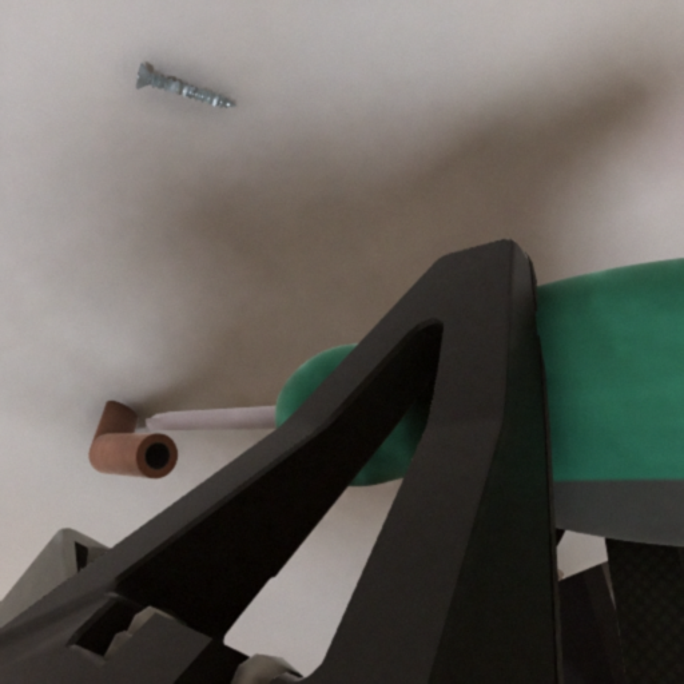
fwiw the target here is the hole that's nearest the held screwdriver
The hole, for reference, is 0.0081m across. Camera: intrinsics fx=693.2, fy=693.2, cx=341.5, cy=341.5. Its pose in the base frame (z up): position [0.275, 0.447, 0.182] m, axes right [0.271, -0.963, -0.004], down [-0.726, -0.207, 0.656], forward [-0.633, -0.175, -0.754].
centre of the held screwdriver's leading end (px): (146, 422)
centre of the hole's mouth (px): (157, 455)
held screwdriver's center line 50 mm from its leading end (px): (239, 417)
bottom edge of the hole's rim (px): (156, 469)
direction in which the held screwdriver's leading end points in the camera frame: [-0.64, 0.11, 0.76]
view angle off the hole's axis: 25°
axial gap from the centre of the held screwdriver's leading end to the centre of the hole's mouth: 18.5 mm
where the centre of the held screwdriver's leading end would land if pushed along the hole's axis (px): (120, 423)
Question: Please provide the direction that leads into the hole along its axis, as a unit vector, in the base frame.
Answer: [-0.73, 0.46, -0.50]
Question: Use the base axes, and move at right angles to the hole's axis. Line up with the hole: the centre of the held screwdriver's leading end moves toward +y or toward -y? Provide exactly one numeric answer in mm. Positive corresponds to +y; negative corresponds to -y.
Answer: -12.5
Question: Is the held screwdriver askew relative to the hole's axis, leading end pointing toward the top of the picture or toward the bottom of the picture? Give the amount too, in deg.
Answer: 0°
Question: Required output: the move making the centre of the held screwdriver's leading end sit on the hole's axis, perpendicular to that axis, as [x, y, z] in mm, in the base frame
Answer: [-9.6, -12.5, 2.3]
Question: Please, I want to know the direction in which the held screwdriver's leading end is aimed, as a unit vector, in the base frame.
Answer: [-0.73, 0.46, -0.50]
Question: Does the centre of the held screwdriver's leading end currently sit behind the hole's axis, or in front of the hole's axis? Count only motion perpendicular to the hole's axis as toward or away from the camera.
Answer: in front
